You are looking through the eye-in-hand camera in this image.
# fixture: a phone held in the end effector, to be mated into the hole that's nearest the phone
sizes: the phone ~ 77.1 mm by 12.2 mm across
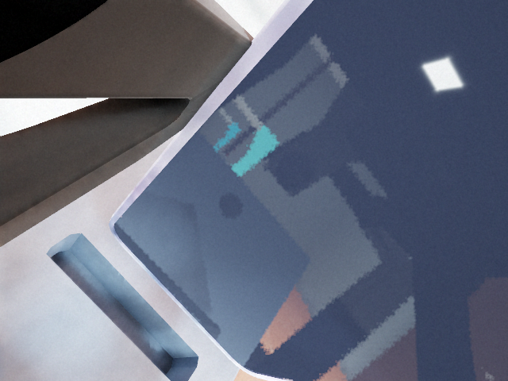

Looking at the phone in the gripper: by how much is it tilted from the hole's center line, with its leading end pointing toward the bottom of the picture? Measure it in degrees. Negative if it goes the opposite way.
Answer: -4

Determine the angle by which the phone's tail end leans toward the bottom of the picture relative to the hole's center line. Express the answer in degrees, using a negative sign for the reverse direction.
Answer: 4

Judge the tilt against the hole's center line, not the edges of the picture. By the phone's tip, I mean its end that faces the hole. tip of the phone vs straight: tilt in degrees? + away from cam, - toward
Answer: +6°

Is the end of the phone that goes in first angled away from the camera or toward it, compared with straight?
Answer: away

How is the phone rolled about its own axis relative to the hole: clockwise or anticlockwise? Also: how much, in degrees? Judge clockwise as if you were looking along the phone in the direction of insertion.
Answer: anticlockwise, 1°

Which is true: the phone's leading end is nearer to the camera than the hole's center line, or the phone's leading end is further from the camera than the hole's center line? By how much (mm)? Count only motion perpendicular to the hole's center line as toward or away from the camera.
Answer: further, 10.7 mm
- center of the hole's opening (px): (129, 310)
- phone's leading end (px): (187, 292)
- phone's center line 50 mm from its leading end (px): (268, 277)
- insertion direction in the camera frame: [-0.62, 0.41, 0.67]
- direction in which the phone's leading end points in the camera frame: [-0.57, 0.33, 0.75]
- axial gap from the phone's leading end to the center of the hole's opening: 30.9 mm
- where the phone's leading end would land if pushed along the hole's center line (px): (154, 305)
